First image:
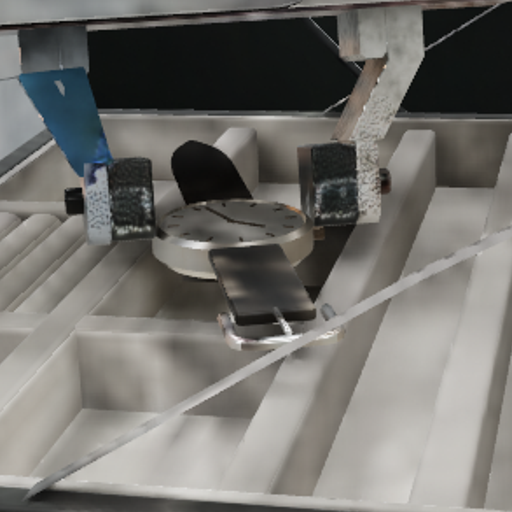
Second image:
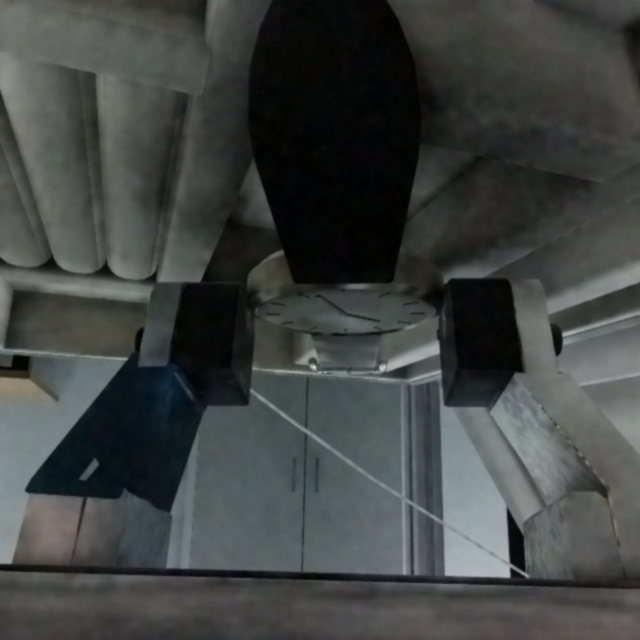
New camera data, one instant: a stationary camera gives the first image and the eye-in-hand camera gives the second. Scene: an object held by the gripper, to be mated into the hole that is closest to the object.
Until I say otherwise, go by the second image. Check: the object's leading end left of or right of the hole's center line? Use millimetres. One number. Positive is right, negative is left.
0

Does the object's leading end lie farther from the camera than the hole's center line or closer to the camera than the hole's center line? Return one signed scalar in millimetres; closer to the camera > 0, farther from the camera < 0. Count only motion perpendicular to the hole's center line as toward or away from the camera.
-4

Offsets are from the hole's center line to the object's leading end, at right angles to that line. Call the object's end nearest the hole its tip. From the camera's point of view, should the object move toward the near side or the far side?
Toward the near side.

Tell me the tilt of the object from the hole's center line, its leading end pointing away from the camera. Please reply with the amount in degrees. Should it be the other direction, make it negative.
0

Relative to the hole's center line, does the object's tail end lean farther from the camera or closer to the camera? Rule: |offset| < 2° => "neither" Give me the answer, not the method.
neither

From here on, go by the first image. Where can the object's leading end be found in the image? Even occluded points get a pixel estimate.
[233, 255]

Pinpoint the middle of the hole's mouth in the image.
[233, 263]

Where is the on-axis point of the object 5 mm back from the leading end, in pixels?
[232, 233]

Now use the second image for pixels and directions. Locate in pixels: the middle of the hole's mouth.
[347, 250]

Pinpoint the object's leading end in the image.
[344, 273]

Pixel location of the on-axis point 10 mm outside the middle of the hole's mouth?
[346, 305]

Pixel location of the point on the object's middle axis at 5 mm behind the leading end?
[344, 299]

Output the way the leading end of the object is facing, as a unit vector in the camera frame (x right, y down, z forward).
[0.01, -0.97, 0.25]

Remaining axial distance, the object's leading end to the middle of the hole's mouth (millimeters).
3 mm

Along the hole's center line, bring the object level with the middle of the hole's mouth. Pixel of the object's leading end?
[345, 257]

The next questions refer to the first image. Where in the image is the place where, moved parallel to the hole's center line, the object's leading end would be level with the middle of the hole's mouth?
[233, 268]

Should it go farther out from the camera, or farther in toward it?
Farther out from the camera, 4 mm.

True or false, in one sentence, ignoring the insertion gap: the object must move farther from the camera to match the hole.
True, it must move farther from the camera.
